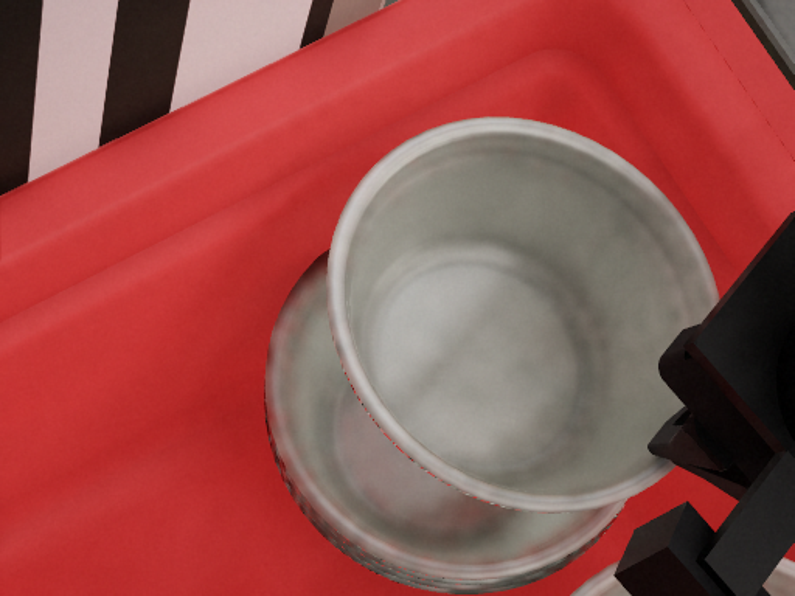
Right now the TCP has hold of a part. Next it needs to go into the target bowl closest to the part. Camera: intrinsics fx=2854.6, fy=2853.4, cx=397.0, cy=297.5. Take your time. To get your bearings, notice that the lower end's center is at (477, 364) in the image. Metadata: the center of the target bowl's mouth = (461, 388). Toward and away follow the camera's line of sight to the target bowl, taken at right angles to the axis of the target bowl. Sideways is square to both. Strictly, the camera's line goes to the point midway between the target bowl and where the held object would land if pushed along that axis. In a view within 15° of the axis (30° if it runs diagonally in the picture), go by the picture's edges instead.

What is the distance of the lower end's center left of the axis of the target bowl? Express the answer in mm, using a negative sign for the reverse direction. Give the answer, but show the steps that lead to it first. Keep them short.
Lower end at (477, 364), target bowl at (461, 388)
Gap along the axis ≈ 27.6 mm
Pushed straight in, it lands at (464, 389)
Its miss has a component of 2.9 px right
Scale that way ≈ 2.68 px/mm
Offset = 2.9 / 2.68 = 1.1 mm
So: -1.1
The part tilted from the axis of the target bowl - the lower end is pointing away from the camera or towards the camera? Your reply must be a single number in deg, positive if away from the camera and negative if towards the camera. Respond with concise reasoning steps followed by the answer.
If it were straight, the part would be seen about 23° from end-on
It's seen about 29° from end-on
Its tail end leans 29 - 23 = 6° away from the camera, so its lower end points towards the camera
So: -6
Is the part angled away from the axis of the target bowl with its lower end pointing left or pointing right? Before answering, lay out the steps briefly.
Lower end at (477, 364)
50 mm back along its center line: (525, 314)
If it were straight, that would be at (503, 314)
The difference has a component of 20.3 px right
At about 2.87 px/mm, that's 20.3 / 2.87 = 7.1 mm
Its tail end leans asin(7.1 / 50) = 8° that way, so its lower end points left
So: Left
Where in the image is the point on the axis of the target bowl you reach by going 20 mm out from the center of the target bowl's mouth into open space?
(470, 370)
